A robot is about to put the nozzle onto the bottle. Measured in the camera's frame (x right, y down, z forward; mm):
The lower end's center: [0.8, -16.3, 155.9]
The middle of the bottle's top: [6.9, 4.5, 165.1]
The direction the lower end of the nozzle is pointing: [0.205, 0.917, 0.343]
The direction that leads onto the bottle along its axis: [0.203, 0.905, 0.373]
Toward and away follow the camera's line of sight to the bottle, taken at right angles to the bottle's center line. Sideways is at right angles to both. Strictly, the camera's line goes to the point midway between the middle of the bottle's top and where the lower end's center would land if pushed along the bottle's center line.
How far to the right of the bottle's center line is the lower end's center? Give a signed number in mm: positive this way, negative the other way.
-1.4
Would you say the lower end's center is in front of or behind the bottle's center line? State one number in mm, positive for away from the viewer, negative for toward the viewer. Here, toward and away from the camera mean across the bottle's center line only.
-0.5
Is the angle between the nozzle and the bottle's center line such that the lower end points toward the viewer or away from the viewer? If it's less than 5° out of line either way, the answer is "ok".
ok
